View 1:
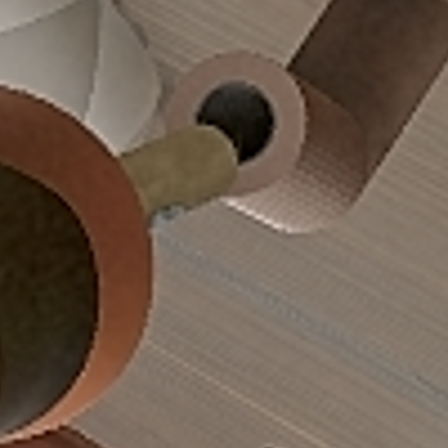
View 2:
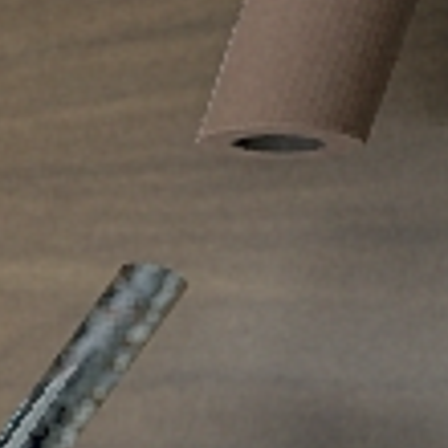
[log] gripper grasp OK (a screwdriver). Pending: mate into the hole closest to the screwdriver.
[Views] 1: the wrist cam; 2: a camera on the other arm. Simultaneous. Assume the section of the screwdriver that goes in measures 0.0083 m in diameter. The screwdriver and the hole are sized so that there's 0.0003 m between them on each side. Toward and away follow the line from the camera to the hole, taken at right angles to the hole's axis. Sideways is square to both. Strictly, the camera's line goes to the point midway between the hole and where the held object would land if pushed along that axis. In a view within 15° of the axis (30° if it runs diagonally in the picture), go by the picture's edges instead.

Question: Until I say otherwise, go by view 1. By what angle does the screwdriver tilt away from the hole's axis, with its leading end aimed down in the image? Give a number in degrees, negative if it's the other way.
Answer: -19
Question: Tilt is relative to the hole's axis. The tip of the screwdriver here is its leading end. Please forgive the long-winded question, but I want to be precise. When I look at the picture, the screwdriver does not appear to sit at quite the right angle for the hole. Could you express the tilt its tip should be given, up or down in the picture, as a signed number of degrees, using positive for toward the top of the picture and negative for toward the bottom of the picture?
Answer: -19°
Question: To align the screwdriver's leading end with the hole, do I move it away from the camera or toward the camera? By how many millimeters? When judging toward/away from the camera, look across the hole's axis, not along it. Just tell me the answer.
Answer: Away, 5.9 mm
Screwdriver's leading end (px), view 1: [201, 162]
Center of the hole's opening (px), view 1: [234, 123]
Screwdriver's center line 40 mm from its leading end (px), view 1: [41, 234]
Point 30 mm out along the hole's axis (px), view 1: [158, 78]
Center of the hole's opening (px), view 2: [276, 144]
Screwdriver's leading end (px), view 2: [154, 276]
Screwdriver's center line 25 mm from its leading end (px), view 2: [57, 410]
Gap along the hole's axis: 21.4 mm
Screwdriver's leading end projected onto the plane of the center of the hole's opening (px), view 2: [202, 139]
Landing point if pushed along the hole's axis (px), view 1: [254, 190]
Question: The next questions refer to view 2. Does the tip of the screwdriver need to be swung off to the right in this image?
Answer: No.
